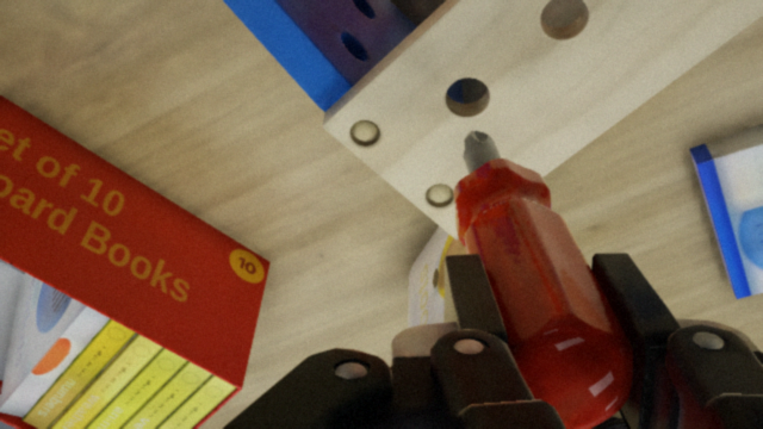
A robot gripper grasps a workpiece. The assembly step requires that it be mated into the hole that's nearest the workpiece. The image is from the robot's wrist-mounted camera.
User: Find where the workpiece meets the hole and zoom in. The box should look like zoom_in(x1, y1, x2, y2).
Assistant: zoom_in(380, 0, 580, 200)
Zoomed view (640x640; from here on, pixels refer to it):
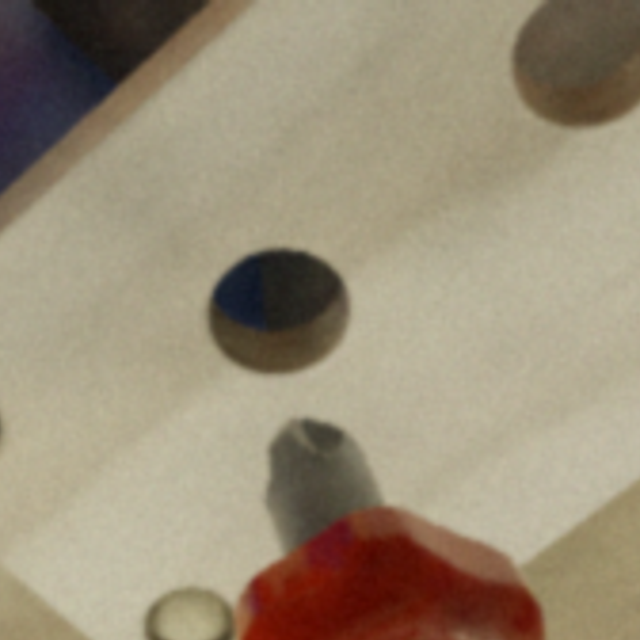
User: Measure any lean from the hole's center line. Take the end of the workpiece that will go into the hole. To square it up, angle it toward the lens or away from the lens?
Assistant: Toward the lens
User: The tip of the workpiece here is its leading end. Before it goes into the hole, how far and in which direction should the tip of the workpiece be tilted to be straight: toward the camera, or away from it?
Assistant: 11.8° toward the camera
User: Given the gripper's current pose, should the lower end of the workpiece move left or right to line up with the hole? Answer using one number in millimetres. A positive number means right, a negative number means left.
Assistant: -1
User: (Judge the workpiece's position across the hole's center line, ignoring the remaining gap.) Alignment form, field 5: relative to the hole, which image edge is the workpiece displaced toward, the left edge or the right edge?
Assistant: Right edge
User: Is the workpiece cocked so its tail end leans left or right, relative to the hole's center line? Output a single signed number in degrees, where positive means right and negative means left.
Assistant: 5.2
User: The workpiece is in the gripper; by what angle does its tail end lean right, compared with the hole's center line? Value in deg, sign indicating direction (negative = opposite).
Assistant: 5.2
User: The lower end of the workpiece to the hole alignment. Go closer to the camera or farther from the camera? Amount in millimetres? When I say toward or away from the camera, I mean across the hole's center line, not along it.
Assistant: Closer, 2 mm
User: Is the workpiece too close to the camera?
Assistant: No.
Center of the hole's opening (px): [279, 313]
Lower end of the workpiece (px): [298, 435]
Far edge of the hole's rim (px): [285, 374]
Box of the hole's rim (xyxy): [208, 250, 350, 374]
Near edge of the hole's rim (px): [273, 250]
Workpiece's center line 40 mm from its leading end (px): [357, 590]
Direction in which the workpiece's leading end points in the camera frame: [-0.02, -0.41, 0.91]
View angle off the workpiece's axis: 20.5°
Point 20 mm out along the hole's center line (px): [288, 411]
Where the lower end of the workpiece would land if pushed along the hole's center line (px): [287, 328]
